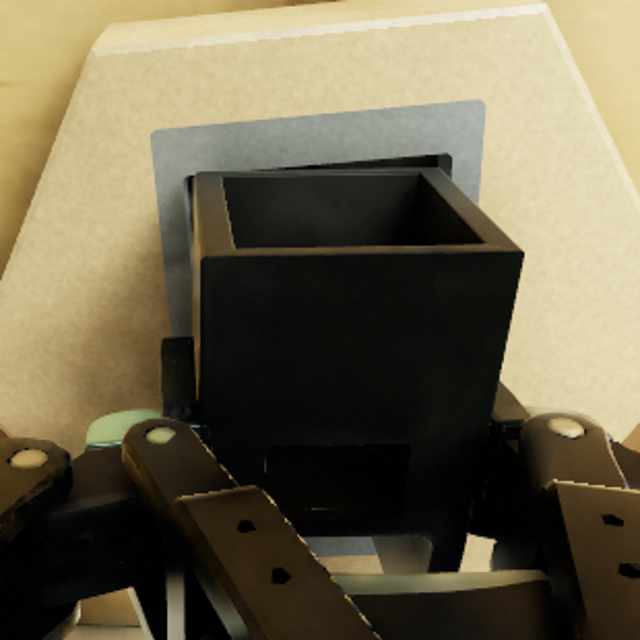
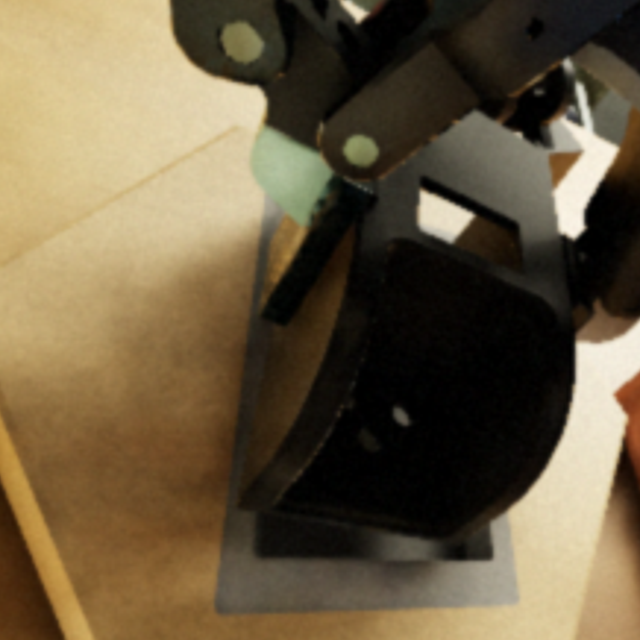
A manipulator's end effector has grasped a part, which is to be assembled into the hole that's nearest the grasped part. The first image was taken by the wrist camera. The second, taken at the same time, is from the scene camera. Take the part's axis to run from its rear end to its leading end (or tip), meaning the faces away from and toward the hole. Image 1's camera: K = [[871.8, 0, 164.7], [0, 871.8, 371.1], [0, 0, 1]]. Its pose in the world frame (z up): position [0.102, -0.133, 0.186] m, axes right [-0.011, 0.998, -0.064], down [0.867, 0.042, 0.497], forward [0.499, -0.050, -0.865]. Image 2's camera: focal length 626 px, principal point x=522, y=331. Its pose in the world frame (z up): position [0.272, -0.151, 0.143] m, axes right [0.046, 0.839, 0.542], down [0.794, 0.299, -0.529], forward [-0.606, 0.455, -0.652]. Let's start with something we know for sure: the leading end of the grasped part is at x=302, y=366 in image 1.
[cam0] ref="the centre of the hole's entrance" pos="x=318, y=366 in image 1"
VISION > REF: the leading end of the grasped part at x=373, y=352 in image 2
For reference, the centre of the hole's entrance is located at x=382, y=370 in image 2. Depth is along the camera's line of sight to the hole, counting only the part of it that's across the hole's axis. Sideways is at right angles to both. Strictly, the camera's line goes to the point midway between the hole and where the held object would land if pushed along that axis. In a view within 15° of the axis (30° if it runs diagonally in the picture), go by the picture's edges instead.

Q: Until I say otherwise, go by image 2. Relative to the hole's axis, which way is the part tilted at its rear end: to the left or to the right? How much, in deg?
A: 3° right
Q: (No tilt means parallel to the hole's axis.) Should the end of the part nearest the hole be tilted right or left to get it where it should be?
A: right
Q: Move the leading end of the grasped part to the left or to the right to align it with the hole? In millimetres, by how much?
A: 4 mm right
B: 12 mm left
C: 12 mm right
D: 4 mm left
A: A
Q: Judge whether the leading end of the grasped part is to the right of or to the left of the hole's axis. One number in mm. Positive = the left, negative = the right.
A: +4
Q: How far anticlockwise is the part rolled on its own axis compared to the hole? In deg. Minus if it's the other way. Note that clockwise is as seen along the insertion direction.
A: -5
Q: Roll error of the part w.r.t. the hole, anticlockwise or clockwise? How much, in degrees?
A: 5° clockwise
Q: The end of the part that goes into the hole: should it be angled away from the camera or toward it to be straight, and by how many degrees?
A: Away from the camera, 3°
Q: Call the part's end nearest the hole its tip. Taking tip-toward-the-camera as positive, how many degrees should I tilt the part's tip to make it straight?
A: -3 degrees
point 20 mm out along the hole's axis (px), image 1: x=328, y=419
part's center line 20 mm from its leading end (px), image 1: x=318, y=418
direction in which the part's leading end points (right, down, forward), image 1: [-0.01, -0.48, 0.88]
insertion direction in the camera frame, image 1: [0.06, -0.50, 0.87]
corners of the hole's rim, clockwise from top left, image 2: x=286, y=205, x=460, y=258, x=494, y=562, x=252, y=557
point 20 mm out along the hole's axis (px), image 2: x=420, y=323
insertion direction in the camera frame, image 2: [-0.54, 0.53, 0.65]
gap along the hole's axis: 3 mm
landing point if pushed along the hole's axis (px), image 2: x=368, y=359
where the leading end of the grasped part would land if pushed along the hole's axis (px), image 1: x=301, y=358
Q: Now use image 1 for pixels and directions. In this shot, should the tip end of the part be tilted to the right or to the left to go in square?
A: It should be tilted to the right.
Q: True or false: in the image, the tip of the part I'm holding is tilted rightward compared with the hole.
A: False
